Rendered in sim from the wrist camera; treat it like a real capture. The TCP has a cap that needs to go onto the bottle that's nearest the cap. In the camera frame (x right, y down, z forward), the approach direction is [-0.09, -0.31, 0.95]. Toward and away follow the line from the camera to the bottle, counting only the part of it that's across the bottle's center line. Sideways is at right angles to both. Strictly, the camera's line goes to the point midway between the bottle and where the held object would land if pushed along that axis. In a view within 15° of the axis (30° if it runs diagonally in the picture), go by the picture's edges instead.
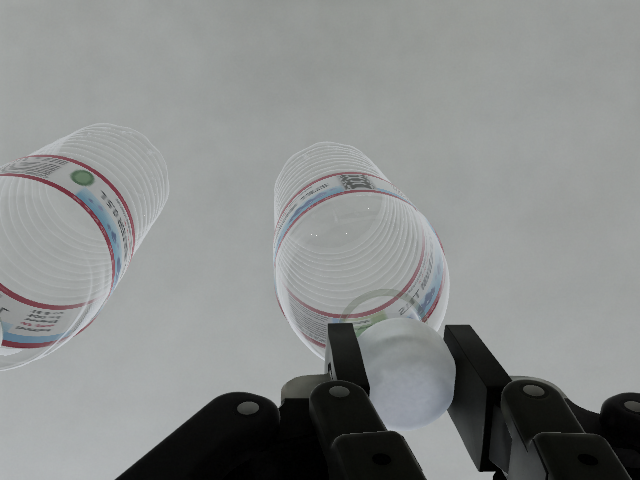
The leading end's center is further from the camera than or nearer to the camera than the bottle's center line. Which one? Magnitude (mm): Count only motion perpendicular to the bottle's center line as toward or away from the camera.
further, 1.9 mm
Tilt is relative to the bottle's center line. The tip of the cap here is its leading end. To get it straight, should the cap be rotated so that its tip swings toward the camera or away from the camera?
Toward the camera
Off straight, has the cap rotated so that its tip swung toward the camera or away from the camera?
Away from the camera
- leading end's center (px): (397, 365)
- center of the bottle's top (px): (389, 349)
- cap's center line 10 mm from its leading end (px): (404, 382)
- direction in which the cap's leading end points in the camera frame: [-0.05, -0.24, 0.97]
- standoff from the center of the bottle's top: 6.5 mm
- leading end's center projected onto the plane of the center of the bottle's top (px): (393, 354)
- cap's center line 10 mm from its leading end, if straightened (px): (406, 385)
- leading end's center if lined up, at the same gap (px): (394, 360)
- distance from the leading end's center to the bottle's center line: 2.0 mm
